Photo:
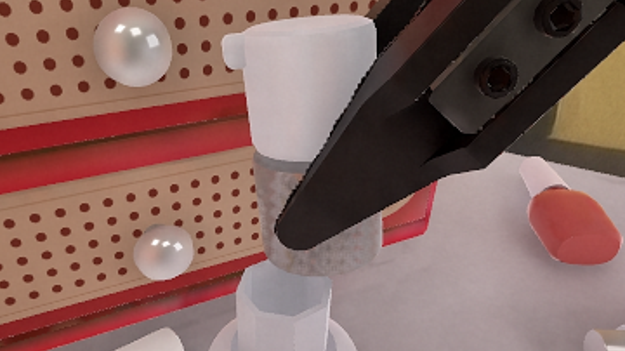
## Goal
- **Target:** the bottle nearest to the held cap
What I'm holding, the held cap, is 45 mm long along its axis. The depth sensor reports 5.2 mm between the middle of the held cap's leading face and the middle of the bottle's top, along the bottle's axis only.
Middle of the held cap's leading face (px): (322, 246)
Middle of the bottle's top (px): (284, 286)
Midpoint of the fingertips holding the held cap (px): (283, 215)
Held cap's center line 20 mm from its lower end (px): (316, 157)
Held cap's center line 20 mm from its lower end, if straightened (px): (328, 163)
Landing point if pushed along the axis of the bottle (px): (321, 265)

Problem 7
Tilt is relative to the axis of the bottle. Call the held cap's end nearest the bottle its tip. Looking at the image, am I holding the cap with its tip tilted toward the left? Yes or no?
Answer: No

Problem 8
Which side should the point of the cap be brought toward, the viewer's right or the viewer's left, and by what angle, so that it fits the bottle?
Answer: The viewer's left, 7°

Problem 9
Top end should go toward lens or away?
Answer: toward

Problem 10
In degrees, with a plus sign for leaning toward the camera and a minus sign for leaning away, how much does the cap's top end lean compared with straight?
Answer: -8°

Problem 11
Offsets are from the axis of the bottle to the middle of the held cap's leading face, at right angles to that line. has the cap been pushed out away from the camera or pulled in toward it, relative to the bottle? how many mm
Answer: pushed out away from the camera, 7.3 mm
